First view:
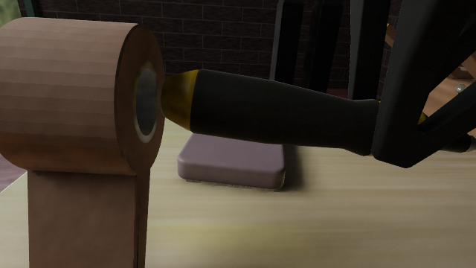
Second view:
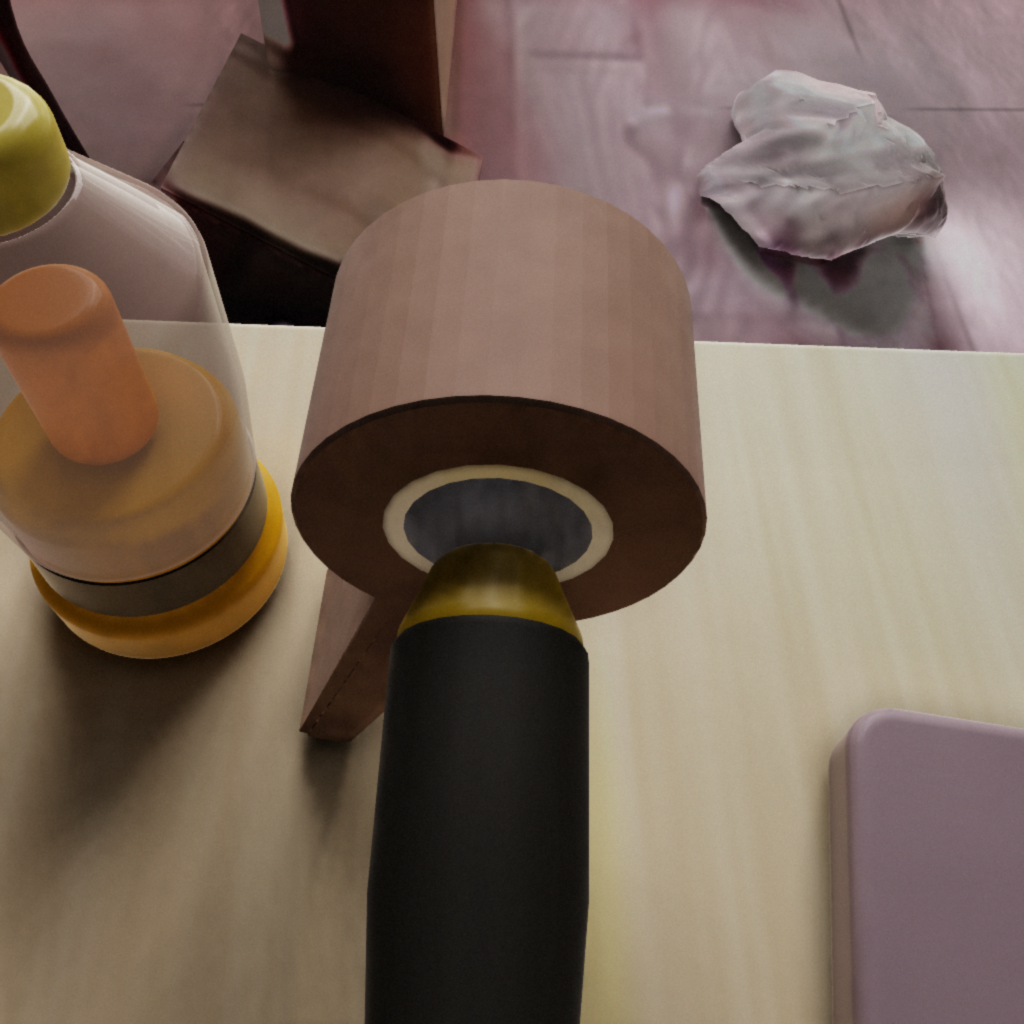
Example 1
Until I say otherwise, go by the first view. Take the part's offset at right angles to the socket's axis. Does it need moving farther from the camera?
Yes.
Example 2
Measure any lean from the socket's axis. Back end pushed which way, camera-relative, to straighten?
Toward the camera.
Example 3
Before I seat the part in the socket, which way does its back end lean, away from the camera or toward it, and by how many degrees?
Away from the camera, by 3 degrees.
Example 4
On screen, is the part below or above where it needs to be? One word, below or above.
above
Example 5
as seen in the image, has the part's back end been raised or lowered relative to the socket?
it's been lowered.
